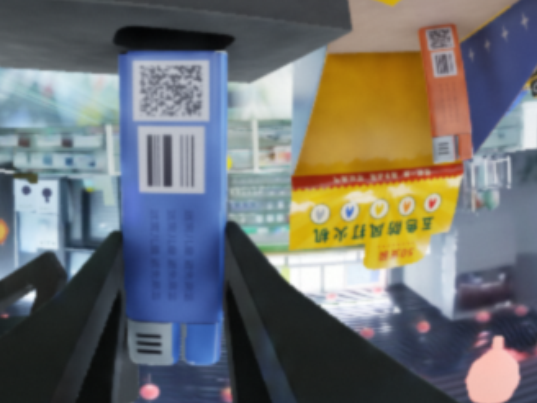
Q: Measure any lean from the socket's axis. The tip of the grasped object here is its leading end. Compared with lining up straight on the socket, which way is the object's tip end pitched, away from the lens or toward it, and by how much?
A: Toward the lens, 15°
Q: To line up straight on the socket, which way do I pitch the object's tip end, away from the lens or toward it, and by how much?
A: Away from the lens, 15°
